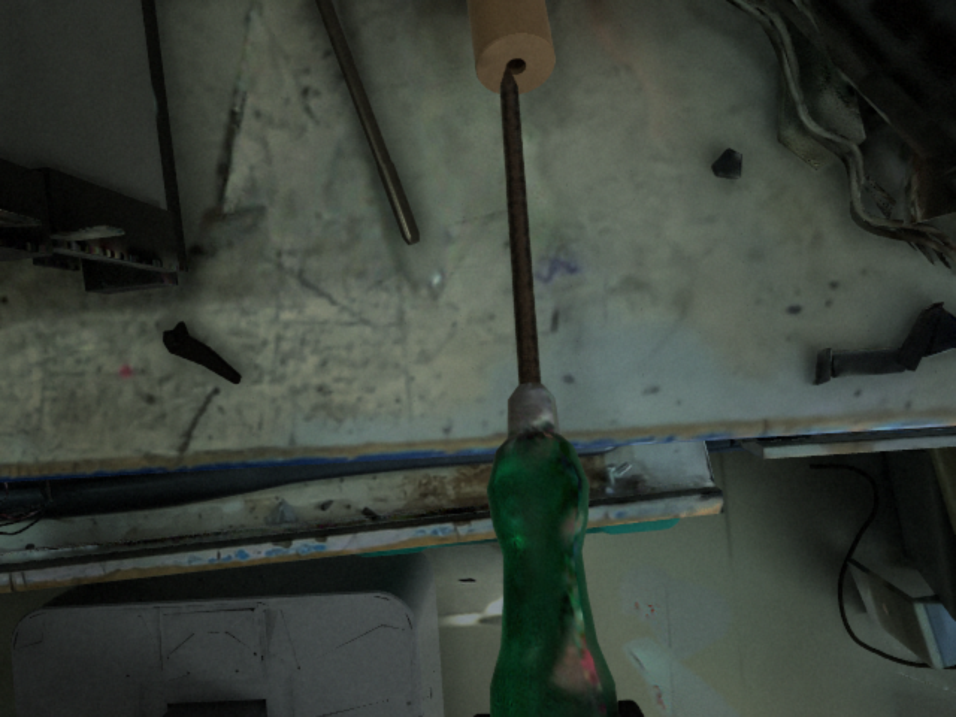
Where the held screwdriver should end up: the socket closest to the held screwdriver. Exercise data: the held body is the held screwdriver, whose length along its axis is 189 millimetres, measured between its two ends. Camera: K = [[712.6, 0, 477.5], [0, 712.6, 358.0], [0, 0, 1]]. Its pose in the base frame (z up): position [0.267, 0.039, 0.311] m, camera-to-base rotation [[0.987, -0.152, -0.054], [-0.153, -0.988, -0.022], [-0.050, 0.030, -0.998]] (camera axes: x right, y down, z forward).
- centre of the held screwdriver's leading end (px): (507, 70)
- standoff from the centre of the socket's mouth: 0.0050 m
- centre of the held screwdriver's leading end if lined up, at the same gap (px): (517, 81)
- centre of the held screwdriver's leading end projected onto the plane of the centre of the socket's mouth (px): (505, 55)
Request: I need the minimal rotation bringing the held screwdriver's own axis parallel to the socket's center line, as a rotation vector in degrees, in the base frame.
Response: [1, 1, 3]
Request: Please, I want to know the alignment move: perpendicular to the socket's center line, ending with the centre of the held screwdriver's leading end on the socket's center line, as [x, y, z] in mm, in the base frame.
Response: [2.6, -1.8, -4.2]
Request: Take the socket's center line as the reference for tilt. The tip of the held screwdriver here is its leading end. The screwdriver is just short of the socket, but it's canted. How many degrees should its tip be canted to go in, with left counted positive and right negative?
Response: +3°
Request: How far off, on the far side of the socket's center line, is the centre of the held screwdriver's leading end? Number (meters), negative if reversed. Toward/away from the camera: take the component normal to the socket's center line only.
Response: -0.0047
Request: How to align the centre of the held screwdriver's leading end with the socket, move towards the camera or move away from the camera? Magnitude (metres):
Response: 0.0047 m away
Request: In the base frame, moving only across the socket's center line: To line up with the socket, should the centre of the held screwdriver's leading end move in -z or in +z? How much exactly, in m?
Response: 0.0042 m -z
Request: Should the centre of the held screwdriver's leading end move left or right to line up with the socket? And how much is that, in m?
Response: 0.0023 m right
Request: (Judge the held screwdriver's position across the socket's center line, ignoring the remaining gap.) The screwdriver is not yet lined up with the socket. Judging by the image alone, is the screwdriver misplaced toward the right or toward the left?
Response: Toward the left
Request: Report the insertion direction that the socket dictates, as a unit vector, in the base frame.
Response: [0.02, 0.92, -0.39]
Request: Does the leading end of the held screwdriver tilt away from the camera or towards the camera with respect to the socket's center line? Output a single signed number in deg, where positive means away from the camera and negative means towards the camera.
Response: 1
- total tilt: 3 degrees
